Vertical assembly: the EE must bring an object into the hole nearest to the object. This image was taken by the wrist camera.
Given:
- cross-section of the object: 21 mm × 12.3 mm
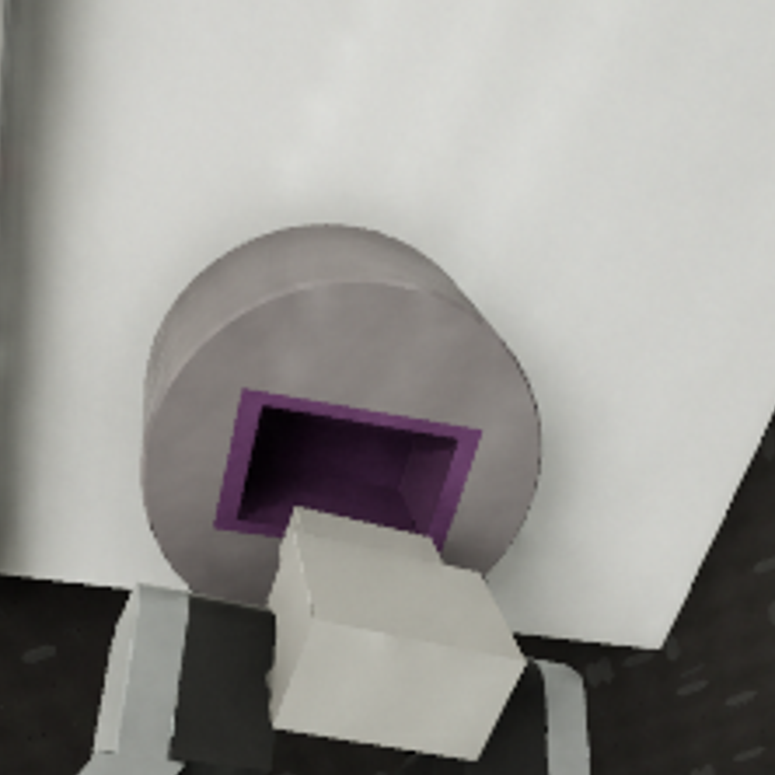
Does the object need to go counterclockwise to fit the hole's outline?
Yes

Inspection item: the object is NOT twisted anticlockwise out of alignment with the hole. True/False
True

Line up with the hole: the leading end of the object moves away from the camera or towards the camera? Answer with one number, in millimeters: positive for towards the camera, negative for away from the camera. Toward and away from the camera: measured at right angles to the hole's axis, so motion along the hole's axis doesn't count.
5

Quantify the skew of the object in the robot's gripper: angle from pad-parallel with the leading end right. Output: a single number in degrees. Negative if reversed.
-0.3

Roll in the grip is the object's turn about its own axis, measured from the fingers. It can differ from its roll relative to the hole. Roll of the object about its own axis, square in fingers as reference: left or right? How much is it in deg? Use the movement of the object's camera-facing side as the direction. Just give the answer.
Right, 0.5°

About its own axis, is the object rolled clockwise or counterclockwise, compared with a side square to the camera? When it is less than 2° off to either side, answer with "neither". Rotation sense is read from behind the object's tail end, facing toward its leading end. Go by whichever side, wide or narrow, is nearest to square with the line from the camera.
Clockwise
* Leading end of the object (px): x=353, y=552
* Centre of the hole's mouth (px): x=347, y=479
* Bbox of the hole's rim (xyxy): [236, 405, 459, 546]
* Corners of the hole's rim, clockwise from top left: x=261, y=405, x=459, y=438, x=423, y=546, x=236, y=520
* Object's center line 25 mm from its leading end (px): x=398, y=688
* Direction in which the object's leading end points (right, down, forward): [-0.16, -0.50, 0.85]

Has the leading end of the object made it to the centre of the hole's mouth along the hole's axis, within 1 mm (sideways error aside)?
No
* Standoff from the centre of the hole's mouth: 7 mm
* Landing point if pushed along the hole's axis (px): x=343, y=520
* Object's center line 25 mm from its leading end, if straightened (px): x=395, y=691
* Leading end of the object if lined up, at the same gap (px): x=357, y=510
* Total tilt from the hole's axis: 0.9°
